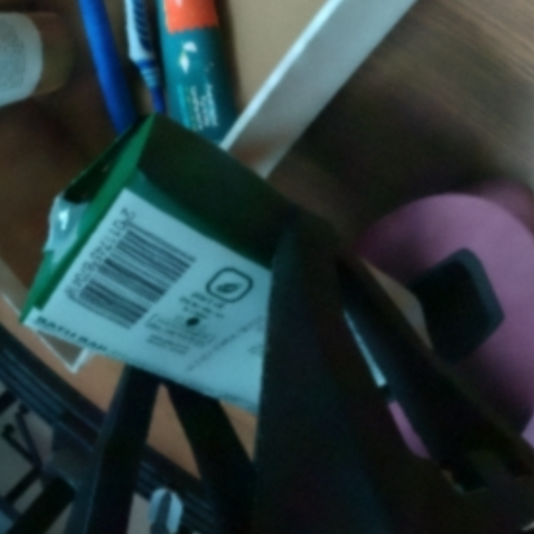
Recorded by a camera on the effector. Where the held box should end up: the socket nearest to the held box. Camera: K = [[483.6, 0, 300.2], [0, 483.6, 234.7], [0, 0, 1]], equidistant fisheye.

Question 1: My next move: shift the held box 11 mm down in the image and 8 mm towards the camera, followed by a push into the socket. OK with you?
Not yet. That move goes the wrong way. Swing the held box's rear end 4° down in the image, pivoting on its leading end. Move the held box 11 mm up in the image and 8 mm towards the camera. Then guide it straight in.
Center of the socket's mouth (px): (399,342)
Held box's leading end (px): (351,364)
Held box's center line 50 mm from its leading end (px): (212,294)
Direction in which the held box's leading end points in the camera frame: [0.71, 0.48, 0.51]
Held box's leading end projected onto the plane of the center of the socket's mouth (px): (366,370)
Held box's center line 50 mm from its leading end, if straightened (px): (203,307)
